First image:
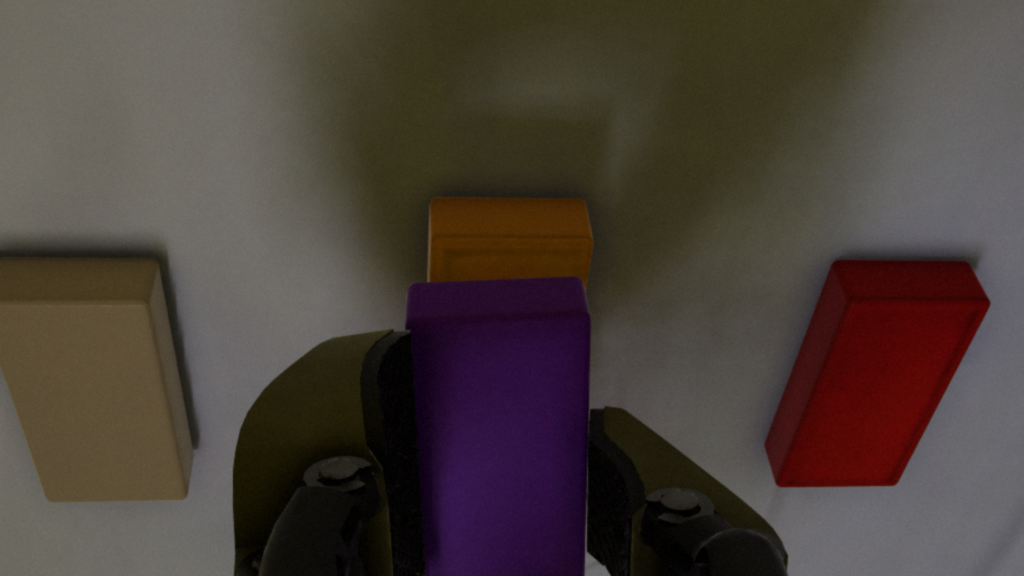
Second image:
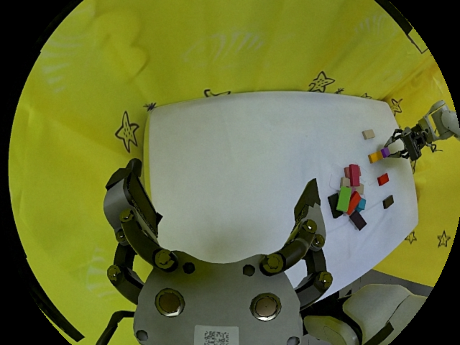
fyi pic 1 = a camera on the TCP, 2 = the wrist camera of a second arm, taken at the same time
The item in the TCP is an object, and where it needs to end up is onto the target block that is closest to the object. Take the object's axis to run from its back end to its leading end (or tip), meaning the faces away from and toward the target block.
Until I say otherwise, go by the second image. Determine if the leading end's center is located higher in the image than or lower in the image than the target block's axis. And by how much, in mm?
higher, 2.4 mm
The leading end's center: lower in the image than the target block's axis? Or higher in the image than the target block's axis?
higher
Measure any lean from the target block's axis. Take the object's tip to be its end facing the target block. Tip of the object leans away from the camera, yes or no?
No
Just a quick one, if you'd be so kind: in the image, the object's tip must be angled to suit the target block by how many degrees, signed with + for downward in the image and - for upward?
-2°
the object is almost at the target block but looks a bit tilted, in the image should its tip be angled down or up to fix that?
its tip should be angled up.
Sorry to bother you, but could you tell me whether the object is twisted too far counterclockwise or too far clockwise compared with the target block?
Counterclockwise
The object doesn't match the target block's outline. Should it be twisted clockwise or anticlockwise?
clockwise
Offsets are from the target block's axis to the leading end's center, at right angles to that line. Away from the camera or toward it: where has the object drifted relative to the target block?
Away from it
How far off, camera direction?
18.8 mm too far from the camera.
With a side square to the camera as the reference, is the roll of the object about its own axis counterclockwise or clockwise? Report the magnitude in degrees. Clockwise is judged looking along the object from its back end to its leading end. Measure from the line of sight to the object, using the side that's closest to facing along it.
counterclockwise, 3°
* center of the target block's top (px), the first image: (497, 406)
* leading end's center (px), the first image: (498, 420)
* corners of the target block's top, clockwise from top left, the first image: (429, 238), (597, 239), (548, 532), (420, 535)
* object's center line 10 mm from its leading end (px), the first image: (501, 456)
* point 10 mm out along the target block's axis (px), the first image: (500, 444)
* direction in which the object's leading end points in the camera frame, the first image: [-0.06, -0.51, 0.86]
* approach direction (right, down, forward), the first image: [-0.08, -0.69, 0.72]
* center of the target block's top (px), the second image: (378, 156)
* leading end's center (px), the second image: (384, 152)
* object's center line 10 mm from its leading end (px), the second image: (386, 151)
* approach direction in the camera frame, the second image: [-0.03, 0.20, 0.98]
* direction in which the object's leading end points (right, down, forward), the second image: [-0.23, 0.28, 0.93]
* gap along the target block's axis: 19.4 mm
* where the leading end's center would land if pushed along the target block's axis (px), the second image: (380, 154)
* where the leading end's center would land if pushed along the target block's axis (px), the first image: (491, 342)
